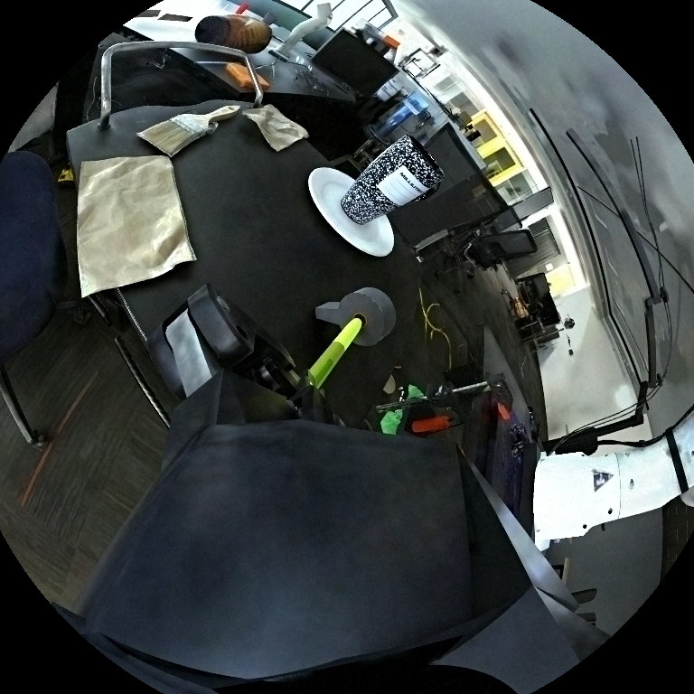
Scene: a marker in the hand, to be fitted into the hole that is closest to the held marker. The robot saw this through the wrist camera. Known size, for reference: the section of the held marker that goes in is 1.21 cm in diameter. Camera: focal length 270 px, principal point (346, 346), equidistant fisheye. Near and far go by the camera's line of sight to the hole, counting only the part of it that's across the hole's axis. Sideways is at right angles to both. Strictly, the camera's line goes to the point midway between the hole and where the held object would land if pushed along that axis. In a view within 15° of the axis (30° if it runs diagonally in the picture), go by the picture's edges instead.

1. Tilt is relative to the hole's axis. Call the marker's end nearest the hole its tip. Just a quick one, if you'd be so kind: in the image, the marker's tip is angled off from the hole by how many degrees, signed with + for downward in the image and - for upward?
-10°
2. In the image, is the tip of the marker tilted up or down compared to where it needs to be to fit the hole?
up
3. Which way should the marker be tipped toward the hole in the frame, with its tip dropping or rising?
dropping
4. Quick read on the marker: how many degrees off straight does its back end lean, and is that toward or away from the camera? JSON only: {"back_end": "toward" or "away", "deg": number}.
{"back_end": "toward", "deg": 10}
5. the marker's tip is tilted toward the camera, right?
no
